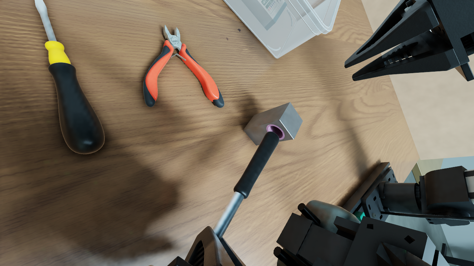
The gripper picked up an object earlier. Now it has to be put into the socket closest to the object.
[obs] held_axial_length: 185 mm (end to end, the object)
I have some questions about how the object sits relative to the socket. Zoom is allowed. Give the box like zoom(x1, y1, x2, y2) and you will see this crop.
zoom(230, 90, 330, 190)
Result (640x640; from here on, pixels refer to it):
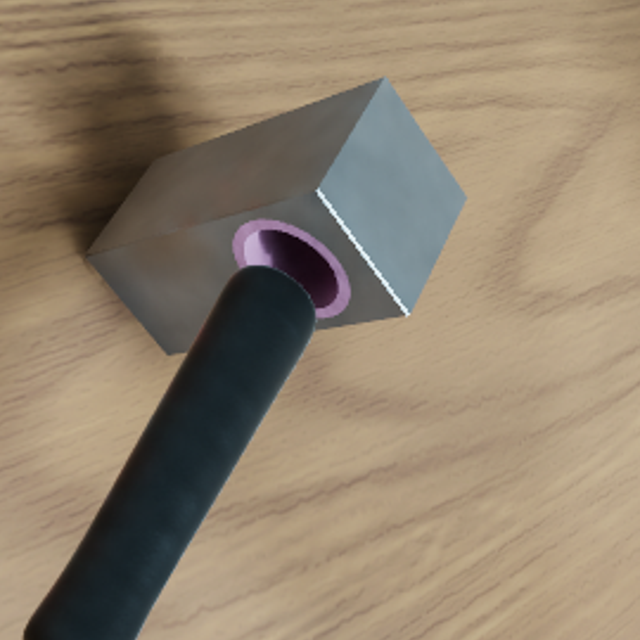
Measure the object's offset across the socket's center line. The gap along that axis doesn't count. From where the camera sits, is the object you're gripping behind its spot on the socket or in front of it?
In front
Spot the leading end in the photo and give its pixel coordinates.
[279, 292]
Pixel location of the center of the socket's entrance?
[290, 270]
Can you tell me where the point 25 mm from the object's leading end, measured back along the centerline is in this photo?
[224, 387]
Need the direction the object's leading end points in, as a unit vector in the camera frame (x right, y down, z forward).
[0.50, -0.67, 0.55]
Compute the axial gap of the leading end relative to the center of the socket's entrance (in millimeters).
9
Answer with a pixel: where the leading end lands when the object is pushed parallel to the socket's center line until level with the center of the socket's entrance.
[298, 260]
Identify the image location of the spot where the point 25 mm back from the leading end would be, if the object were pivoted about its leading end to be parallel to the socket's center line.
[223, 388]
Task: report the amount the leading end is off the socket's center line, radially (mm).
4
